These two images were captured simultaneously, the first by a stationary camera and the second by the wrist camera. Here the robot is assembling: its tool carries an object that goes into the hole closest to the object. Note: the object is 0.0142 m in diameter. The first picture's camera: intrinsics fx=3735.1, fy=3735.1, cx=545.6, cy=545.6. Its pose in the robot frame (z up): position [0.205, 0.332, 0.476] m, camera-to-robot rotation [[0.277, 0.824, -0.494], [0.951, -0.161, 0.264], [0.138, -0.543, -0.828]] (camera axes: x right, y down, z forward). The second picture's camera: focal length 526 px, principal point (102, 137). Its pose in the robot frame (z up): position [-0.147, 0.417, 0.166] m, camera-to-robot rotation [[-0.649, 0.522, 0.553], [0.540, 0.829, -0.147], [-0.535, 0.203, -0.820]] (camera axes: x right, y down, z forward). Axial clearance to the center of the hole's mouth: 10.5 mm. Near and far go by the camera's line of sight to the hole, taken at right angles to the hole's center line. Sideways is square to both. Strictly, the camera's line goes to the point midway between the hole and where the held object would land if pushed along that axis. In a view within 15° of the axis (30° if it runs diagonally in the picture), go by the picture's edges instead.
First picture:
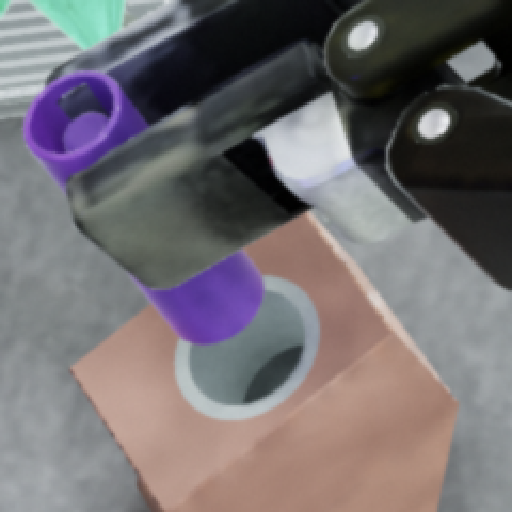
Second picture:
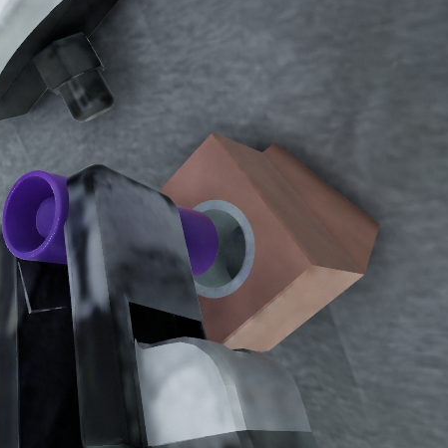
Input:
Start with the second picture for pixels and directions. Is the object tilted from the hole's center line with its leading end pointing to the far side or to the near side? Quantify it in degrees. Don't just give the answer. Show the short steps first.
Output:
Leading end at (189, 243)
30 mm back along its center line: (93, 225)
If it were straight, that would be at (82, 223)
The difference has a component of 10.5 px to the near side
At about 3.69 px/mm, that's 10.5 / 3.69 = 2.8 mm
Its back end leans asin(2.8 / 30) = 5° that way, so its leading end points to the far side
Final answer: far side, 5 degrees
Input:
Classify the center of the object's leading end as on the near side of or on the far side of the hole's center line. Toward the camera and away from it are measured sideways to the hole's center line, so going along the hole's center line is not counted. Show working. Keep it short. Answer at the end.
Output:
The second picture: leading end at (189, 243), hole at (212, 247)
The first picture: leading end at (216, 301), hole at (246, 347)
Let g be the gap along the axis, d the offset away from the second picture's camera, and s the offset downward in the second picture
s ≈ -0.1 mm
In the second picture it looks 4.7 mm out along the axis: 0.6 g + 0.8 d = 4.7
In the first picture it looks 7.3 mm out along the axis: 0.61 g - 0.46 d - 0.65 s = 7.3
Solving: g = 10.4 mm, d = -1.9 mm
Final answer: near side
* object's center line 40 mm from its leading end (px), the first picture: (87, 135)
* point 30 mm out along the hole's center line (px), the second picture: (117, 230)
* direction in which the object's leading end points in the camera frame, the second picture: [0.67, 0.24, 0.70]
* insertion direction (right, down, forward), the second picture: [0.73, 0.24, 0.63]
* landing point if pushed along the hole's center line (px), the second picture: (219, 248)
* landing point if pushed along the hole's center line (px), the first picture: (249, 334)
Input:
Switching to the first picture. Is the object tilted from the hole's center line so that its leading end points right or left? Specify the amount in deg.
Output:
left, 4 degrees
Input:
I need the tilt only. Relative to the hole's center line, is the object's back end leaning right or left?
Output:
right
